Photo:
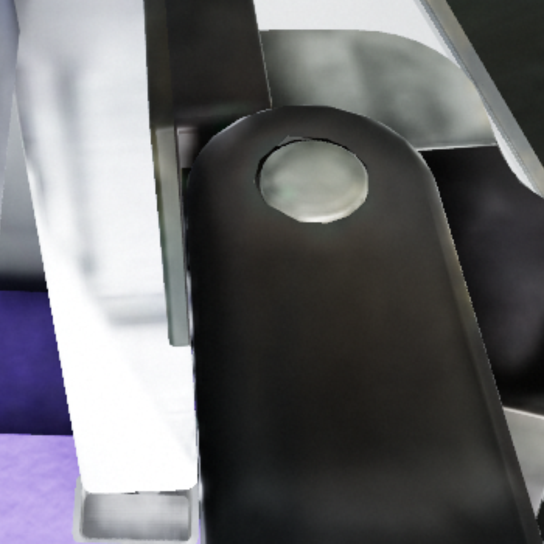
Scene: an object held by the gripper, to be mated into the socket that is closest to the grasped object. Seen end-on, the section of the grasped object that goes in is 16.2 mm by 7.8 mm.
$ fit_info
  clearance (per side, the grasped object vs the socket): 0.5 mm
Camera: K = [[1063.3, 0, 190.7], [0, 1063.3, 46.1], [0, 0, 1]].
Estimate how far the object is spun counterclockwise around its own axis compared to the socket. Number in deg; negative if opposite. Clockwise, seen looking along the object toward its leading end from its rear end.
+5
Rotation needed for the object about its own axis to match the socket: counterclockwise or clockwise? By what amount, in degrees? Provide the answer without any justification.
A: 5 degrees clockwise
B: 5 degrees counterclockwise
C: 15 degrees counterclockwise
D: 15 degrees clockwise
A
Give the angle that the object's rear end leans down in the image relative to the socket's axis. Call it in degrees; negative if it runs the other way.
-17
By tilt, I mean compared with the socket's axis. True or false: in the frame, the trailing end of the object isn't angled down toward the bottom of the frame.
True
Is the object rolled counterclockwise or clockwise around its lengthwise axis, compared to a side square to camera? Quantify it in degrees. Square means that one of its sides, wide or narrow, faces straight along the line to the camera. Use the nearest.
Clockwise, 4 degrees
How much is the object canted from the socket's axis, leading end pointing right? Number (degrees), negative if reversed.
+4
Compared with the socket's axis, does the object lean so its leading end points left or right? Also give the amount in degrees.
Right, 4 degrees
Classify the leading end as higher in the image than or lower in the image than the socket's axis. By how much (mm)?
Higher, 2 mm
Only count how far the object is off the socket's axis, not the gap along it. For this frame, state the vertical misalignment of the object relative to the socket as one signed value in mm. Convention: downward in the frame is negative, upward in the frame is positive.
+2 mm
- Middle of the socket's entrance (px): (136, 509)
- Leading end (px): (142, 469)
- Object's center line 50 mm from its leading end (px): (118, 237)
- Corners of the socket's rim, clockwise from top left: (83, 477), (192, 481), (191, 542), (78, 538)
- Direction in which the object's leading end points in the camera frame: [0.03, 0.78, 0.63]
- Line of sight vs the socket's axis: 11 degrees
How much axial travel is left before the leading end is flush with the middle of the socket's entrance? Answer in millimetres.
Hard to tell from nearly end-on: about 8 to 27 mm. A look from the side would settle it.
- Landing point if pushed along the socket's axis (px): (140, 494)
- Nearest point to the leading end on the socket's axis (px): (137, 485)
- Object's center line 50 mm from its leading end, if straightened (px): (149, 357)
